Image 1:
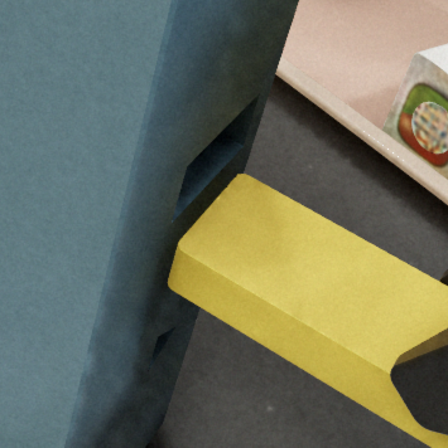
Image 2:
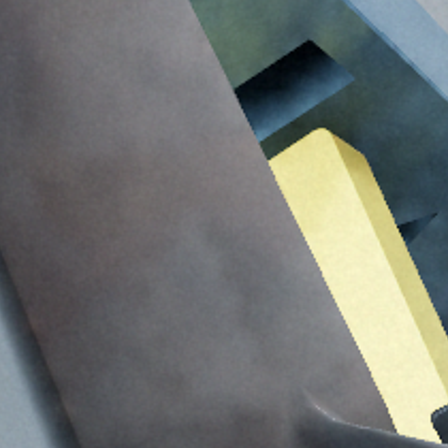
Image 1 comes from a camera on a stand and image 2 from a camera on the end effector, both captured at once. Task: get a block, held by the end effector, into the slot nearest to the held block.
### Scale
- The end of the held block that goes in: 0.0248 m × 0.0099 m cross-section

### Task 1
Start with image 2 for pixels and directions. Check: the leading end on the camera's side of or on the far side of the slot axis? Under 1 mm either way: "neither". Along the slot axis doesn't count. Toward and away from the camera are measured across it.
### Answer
Far side

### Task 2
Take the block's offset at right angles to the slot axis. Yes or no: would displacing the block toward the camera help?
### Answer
Yes

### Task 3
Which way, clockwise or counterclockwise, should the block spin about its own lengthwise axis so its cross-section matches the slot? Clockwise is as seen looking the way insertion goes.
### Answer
Clockwise

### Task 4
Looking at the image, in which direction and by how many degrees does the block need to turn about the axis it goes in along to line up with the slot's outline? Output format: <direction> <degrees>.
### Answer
clockwise 1.7
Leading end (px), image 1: (202, 225)
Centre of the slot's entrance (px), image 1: (217, 155)
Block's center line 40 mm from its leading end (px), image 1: (406, 343)
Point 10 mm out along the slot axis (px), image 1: (267, 182)
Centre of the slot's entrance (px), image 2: (240, 120)
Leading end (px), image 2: (265, 184)
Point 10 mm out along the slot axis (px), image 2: (268, 185)
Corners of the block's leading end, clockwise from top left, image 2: (170, 222), (325, 122), (360, 146), (211, 241)
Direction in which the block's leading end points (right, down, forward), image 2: [-0.34, -0.76, 0.55]
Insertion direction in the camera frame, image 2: [-0.35, -0.75, 0.57]
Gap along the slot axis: 2.4 mm
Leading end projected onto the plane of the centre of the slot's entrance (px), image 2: (259, 169)
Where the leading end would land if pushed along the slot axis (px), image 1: (190, 218)
